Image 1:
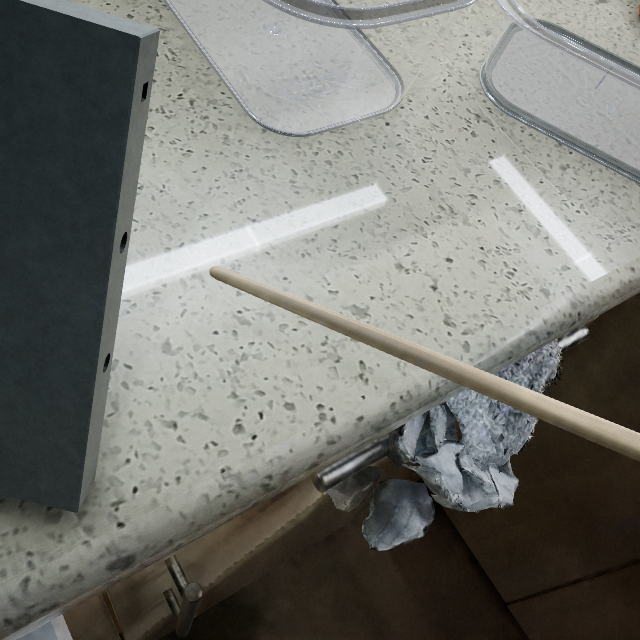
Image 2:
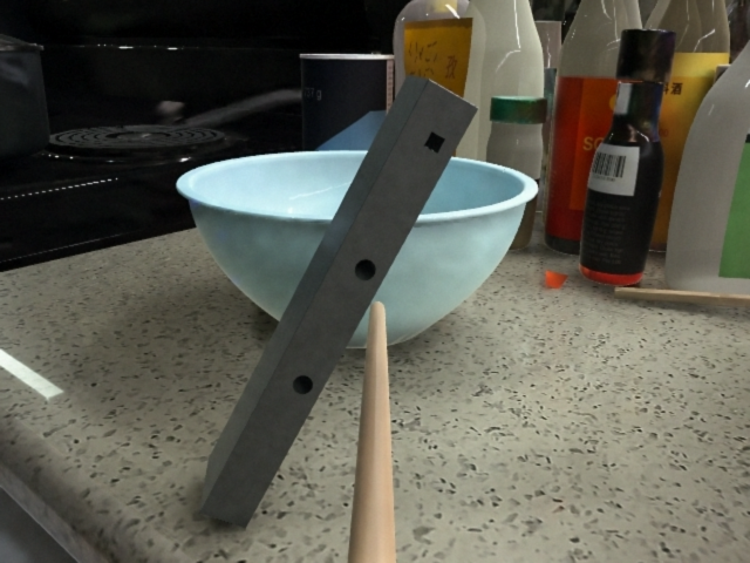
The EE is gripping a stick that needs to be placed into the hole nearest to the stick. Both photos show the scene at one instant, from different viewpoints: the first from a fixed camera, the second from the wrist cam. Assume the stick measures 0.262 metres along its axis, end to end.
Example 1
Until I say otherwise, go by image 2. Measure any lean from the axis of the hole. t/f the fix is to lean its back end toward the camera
false

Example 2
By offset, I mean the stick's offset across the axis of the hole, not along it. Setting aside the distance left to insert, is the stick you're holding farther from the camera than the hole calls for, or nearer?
Farther

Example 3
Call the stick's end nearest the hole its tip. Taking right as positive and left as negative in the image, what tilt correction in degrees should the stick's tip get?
-8°
